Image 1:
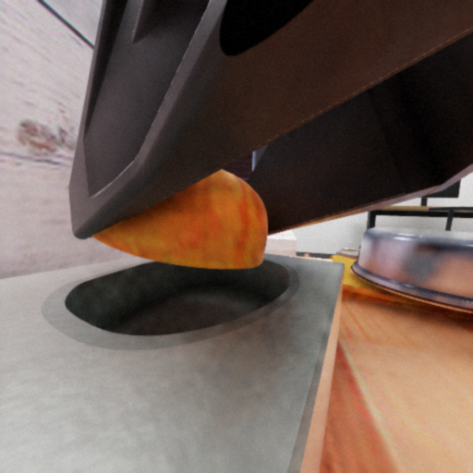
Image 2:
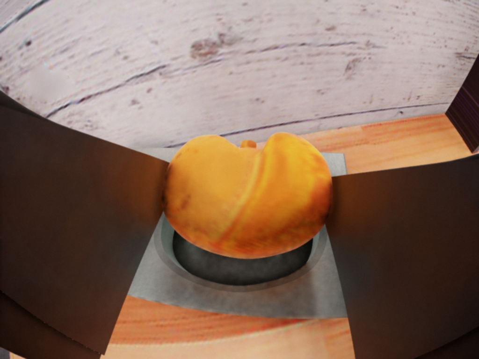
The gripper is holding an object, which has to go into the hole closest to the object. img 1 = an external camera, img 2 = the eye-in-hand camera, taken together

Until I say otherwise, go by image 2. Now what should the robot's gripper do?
Swing the object's back end 3.4° left and 14.9° away from the camera, pivoting on its bottom. Move the object 5.4 mm left and 6.8 mm toward the camera. Then slide it straight in.
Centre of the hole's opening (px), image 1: [203, 274]
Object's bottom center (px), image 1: [191, 242]
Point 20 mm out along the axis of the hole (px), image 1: [204, 209]
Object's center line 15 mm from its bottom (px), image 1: [204, 200]
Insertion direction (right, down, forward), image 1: [-0.03, 0.99, 0.10]
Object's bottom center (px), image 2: [247, 198]
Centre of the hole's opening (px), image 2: [238, 223]
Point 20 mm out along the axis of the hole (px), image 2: [233, 203]
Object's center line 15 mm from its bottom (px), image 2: [249, 188]
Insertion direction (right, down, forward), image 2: [0.09, 0.50, 0.86]
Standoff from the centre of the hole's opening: 8.7 mm
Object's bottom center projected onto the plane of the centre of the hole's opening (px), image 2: [248, 206]
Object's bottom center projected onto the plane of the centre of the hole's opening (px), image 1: [191, 268]
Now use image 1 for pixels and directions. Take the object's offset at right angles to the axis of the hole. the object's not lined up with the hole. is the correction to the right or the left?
to the right
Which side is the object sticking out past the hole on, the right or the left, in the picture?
left
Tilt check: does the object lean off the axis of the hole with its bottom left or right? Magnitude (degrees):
15.0° left
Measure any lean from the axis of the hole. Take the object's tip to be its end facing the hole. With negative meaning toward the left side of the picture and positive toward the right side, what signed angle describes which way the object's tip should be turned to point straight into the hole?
+15.0°
